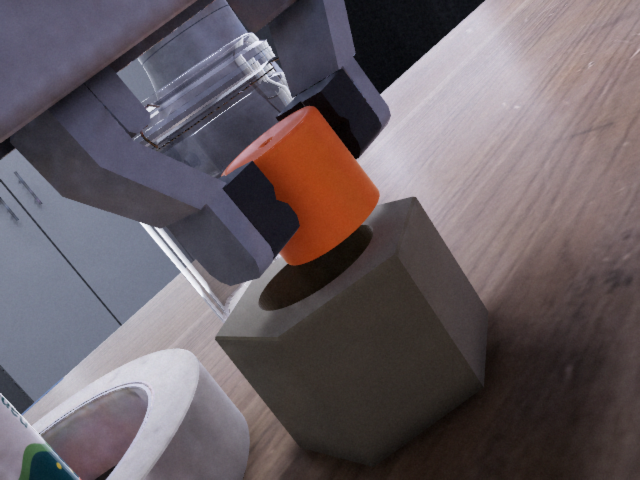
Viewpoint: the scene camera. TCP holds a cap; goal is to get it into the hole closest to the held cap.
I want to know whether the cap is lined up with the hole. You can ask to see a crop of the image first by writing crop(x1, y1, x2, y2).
crop(210, 70, 510, 370)
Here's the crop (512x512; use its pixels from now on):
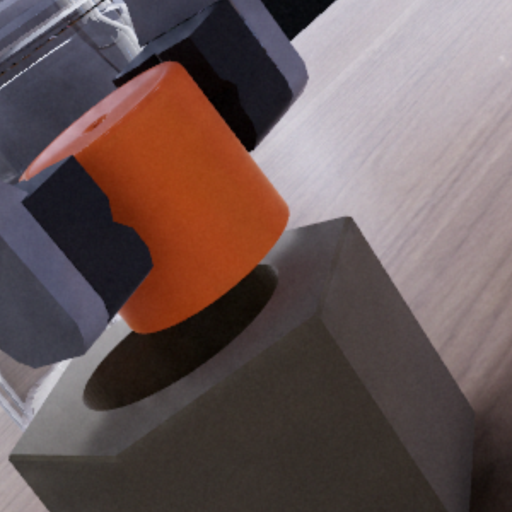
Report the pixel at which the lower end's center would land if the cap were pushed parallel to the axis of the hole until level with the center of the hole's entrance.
(235, 305)
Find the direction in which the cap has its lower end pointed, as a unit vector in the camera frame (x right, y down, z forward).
[0.60, 0.74, 0.30]
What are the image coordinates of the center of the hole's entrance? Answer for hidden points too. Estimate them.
(178, 334)
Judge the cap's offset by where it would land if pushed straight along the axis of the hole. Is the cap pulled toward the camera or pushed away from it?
pulled
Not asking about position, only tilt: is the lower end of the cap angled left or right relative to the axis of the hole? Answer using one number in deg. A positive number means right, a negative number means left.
4
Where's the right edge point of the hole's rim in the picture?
(274, 267)
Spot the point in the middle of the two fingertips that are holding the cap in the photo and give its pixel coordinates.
(184, 227)
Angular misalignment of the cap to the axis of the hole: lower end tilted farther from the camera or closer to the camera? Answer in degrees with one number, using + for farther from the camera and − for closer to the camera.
2
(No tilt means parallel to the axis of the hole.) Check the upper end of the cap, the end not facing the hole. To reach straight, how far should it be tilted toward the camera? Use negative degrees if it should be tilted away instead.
-2°
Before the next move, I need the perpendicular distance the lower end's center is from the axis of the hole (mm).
9.5
